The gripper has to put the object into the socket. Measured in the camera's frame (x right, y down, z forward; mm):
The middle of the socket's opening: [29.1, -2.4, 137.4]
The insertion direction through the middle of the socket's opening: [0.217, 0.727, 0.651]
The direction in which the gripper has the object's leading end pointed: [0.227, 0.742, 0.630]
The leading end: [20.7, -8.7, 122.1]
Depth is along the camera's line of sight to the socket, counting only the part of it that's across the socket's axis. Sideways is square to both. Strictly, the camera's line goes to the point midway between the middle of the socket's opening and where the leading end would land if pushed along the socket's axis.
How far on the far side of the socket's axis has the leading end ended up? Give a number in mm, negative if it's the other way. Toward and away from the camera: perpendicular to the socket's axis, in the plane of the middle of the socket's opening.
-8
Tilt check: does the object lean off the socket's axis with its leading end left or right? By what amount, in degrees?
1° right
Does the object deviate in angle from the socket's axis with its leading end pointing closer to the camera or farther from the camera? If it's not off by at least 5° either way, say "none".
none
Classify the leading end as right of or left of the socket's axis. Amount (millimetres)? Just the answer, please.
5 mm left
